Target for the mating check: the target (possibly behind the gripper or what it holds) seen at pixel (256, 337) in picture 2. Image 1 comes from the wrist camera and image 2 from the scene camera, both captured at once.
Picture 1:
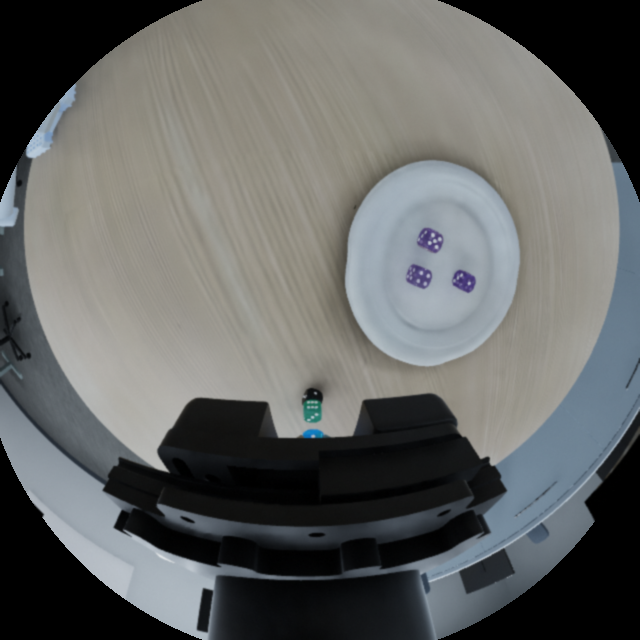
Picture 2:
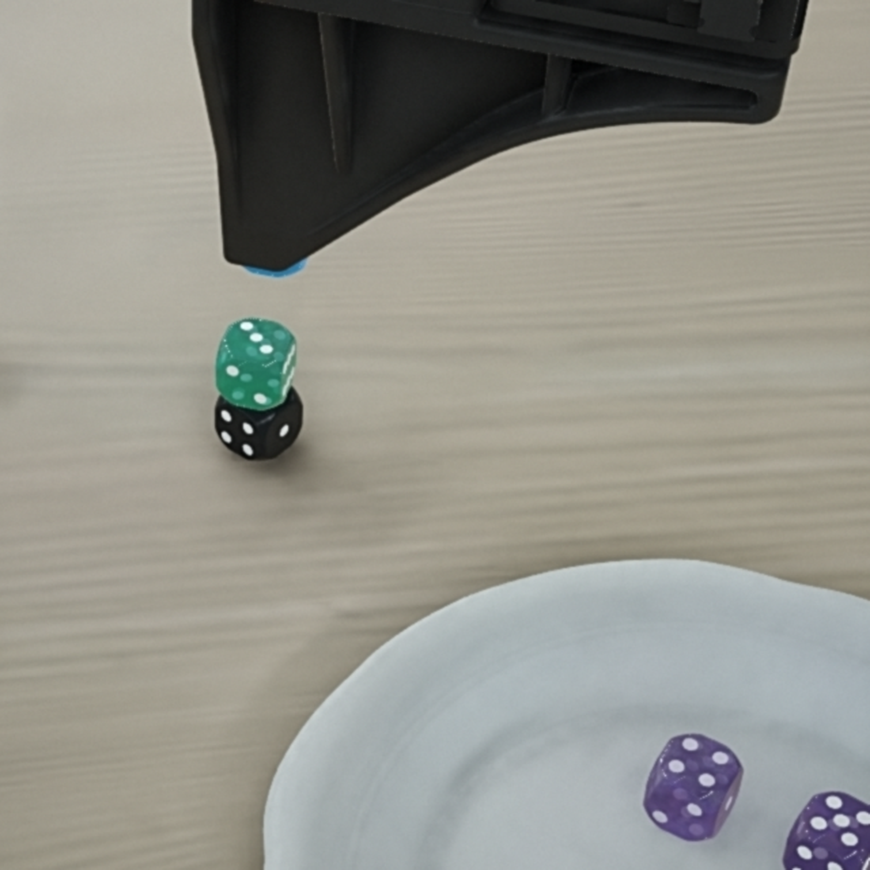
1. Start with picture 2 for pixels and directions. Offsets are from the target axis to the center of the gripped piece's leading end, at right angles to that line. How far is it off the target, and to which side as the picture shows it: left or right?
3.3 mm to the right

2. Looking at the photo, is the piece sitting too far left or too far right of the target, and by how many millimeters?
Too far right, 3.3 mm

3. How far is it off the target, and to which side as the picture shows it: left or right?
3.3 mm to the right

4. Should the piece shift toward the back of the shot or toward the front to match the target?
Toward the back

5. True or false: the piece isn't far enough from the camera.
True
